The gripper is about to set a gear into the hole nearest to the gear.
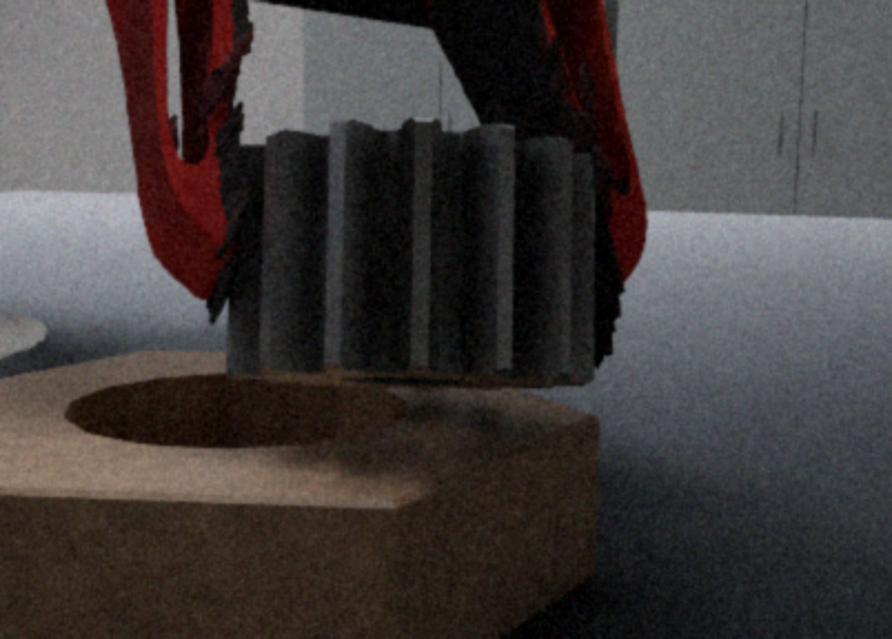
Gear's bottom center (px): (407, 381)
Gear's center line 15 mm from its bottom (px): (409, 253)
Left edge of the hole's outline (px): (66, 405)
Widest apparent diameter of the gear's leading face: 365 px
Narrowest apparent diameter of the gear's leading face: 19 px
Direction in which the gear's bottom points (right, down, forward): [-0.02, 0.99, -0.10]
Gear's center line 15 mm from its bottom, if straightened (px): (408, 252)
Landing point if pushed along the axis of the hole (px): (406, 427)

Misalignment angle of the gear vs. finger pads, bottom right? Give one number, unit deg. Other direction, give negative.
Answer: 0

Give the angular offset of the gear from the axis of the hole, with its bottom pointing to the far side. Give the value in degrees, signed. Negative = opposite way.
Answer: -14

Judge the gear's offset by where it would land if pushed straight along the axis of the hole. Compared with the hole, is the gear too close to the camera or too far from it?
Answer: Too close

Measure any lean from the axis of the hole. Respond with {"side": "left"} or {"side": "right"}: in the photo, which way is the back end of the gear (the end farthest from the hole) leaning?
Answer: {"side": "right"}

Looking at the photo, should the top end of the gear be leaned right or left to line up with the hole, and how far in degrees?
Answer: Left, 2°

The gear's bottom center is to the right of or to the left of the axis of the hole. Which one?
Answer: Right
